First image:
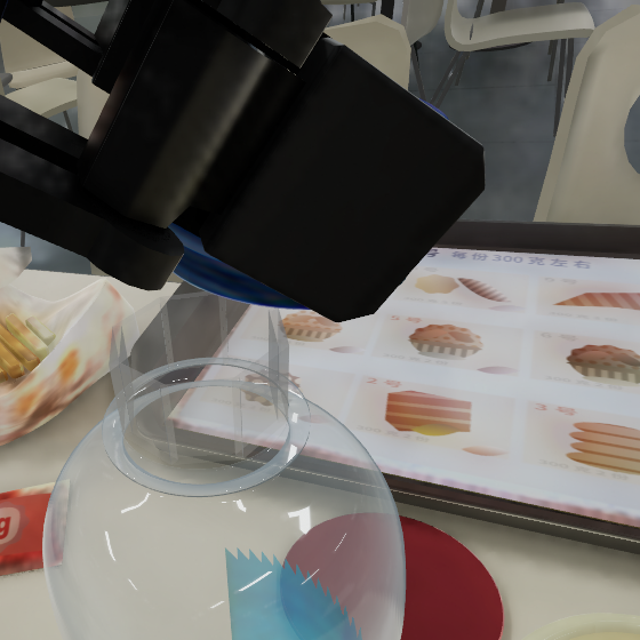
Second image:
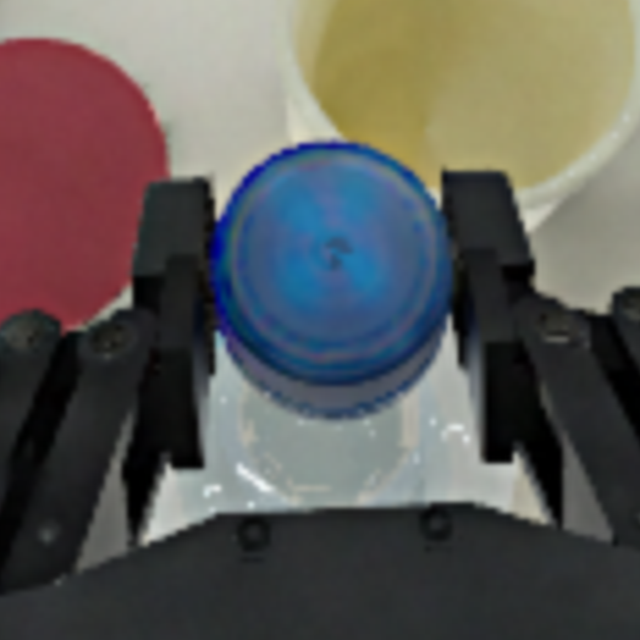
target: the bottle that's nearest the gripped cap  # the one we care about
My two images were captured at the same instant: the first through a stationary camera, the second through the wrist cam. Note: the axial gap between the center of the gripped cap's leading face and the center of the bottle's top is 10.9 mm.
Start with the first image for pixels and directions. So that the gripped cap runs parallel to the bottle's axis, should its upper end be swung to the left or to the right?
left

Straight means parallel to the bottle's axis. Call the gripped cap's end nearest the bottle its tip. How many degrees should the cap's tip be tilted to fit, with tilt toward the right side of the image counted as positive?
10°

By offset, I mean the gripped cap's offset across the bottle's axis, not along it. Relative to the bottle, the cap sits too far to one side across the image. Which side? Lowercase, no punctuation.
right

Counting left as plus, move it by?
11.4 mm

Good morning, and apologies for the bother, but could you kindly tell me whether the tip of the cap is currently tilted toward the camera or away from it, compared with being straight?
Toward

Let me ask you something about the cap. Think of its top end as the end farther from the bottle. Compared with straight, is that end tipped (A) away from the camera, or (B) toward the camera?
A
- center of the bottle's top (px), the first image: (195, 335)
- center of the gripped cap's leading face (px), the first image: (278, 251)
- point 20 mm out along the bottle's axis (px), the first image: (182, 194)
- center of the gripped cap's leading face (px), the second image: (331, 296)
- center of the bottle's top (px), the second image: (330, 398)
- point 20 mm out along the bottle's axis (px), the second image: (335, 383)
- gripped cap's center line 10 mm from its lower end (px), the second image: (331, 270)
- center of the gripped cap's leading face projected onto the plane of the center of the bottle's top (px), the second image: (329, 308)
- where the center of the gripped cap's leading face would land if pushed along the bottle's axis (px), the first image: (277, 324)

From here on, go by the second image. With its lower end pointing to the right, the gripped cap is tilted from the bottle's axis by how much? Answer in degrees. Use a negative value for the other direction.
1

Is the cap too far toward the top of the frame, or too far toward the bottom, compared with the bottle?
Too far toward the top

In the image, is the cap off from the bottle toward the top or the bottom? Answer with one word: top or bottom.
top
